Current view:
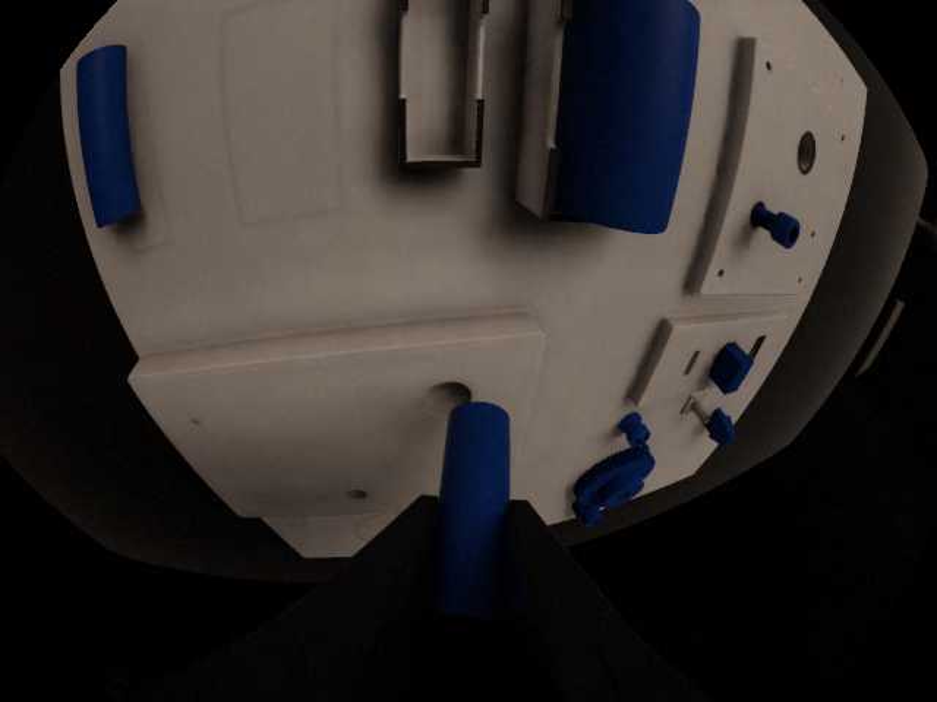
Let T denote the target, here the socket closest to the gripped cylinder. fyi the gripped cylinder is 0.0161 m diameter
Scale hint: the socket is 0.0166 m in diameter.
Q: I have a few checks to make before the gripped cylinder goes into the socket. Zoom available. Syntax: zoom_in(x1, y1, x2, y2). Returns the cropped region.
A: zoom_in(290, 130, 780, 620)
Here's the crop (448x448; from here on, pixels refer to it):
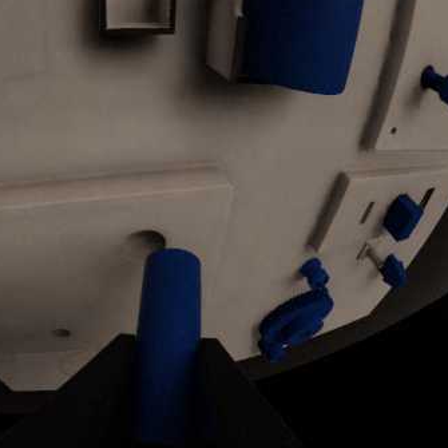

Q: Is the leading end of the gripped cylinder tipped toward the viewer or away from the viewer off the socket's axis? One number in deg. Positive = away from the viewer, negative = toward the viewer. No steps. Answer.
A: -2.6

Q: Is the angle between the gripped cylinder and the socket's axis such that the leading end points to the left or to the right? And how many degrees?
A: right, 16.2 degrees

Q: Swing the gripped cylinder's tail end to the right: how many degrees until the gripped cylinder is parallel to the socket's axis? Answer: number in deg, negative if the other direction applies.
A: +16.2

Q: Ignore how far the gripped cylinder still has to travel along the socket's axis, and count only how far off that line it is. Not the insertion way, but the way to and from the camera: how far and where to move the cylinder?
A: 14.5 mm farther from the camera
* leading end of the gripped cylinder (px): (172, 263)
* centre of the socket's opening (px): (143, 247)
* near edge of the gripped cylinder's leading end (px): (169, 246)
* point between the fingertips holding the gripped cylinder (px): (174, 344)
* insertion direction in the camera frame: [-0.21, -0.62, 0.76]
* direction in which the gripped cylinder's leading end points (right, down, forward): [0.07, -0.70, 0.72]
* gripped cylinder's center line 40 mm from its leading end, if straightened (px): (214, 397)
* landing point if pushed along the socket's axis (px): (157, 213)
